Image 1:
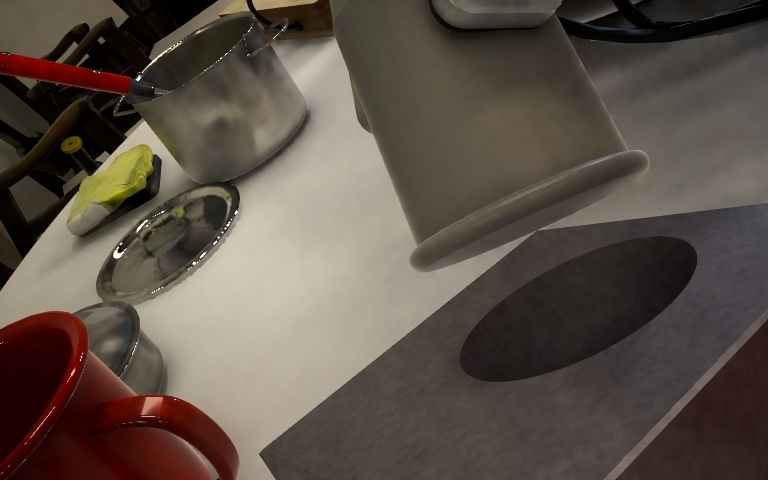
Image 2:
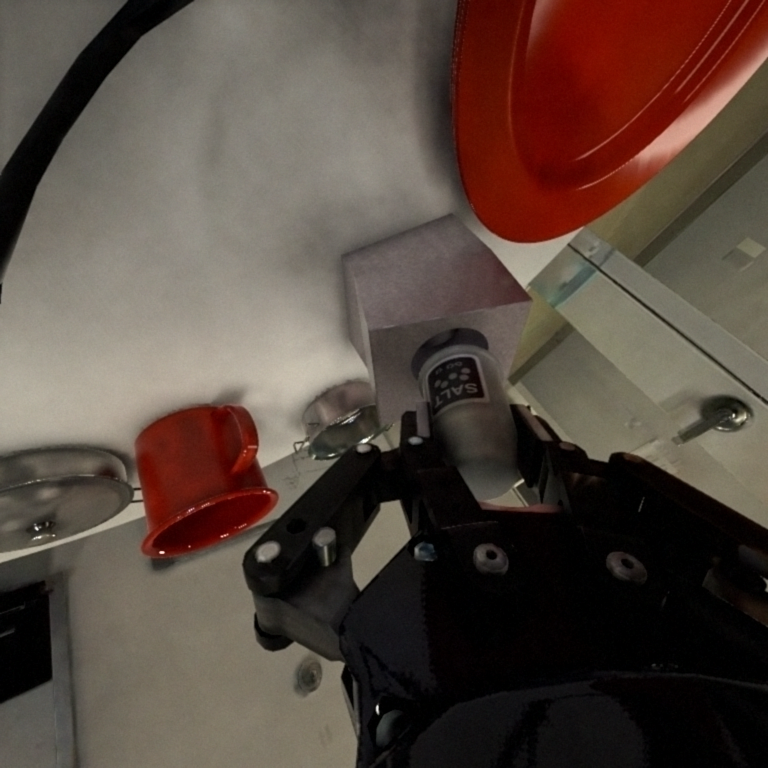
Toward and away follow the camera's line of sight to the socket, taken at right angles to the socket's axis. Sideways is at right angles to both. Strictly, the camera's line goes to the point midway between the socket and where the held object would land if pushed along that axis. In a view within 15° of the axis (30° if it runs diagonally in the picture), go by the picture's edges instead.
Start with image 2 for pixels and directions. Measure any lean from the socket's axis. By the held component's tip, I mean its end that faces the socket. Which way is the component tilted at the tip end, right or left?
Right
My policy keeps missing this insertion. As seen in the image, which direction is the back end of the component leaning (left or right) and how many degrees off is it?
Left, 7.1 degrees
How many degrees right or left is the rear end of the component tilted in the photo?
7.1° left.
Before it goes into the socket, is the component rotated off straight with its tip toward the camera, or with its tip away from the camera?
It's rotated with its tip away from the camera.
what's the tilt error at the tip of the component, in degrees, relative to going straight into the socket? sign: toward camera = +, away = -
-18.4°
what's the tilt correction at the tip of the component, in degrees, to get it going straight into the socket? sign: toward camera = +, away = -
+18.4°
